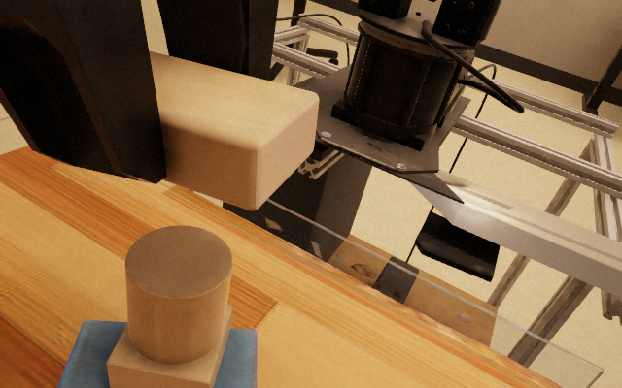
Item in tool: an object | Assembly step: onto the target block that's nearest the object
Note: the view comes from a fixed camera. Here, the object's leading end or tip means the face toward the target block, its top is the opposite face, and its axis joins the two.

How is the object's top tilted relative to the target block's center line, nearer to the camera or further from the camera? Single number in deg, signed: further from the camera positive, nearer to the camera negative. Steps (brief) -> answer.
If it were straight, the object would be seen about 60° from end-on
It's seen about 62° from end-on
Its top leans 62 - 60 = 2° further from the camera, so its leading end points nearer to the camera
Final answer: +2

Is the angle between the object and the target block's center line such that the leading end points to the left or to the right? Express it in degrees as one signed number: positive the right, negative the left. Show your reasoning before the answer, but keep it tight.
Leading end at (171,143)
10 mm back along its center line: (167,103)
If it were straight, that would be at (173,104)
The difference has a component of 5.5 px to the left
At about 4.74 px/mm, that's 5.5 / 4.74 = 1.2 mm
Its top leans asin(1.2 / 10) = 7° that way, so its leading end points to the right
Final answer: +7

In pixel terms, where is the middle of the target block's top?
(181,257)

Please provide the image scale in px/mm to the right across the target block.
3.7

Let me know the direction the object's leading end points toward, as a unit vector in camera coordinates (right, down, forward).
[-0.09, 0.82, 0.56]

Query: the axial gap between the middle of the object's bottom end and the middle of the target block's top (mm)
36.5 mm

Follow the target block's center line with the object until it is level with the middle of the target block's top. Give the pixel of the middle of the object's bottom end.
(167,256)
